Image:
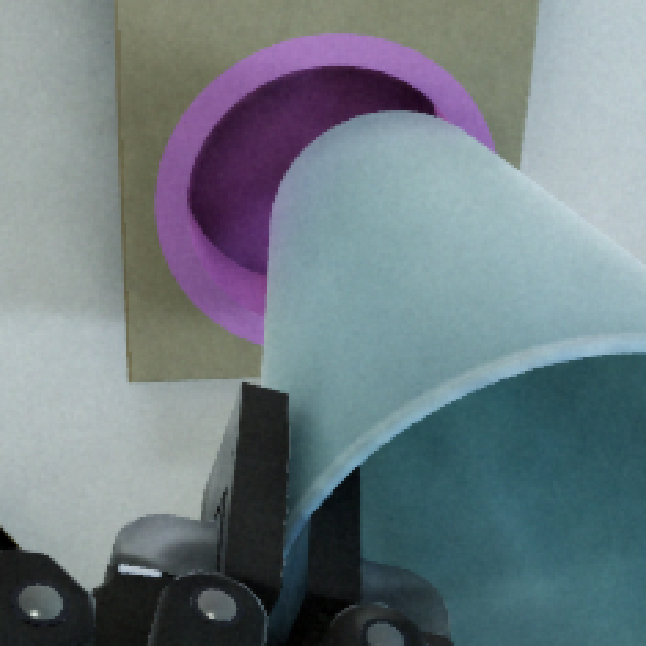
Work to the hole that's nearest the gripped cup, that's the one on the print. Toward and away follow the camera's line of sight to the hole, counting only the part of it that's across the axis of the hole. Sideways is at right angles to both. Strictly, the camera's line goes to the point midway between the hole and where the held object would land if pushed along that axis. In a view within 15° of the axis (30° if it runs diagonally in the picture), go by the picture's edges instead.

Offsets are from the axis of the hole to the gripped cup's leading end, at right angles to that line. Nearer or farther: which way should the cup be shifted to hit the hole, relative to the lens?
Nearer

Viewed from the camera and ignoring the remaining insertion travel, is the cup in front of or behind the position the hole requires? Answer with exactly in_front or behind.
behind

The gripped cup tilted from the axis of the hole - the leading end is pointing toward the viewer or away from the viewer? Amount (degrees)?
0°

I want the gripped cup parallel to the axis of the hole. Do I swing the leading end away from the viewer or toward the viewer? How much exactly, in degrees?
0°

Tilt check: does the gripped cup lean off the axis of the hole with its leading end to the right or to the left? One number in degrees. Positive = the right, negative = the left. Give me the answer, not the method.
1

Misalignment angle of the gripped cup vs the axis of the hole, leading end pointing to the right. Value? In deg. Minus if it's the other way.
1
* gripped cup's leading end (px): [387, 219]
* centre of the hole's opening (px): [330, 203]
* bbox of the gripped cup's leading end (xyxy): [271, 109, 499, 320]
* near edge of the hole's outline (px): [270, 80]
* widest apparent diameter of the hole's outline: 286 px
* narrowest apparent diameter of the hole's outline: 257 px
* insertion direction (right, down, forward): [-0.13, -0.52, 0.84]
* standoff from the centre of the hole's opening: 2.2 mm
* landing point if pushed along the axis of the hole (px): [385, 215]
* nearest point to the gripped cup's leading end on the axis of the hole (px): [332, 206]
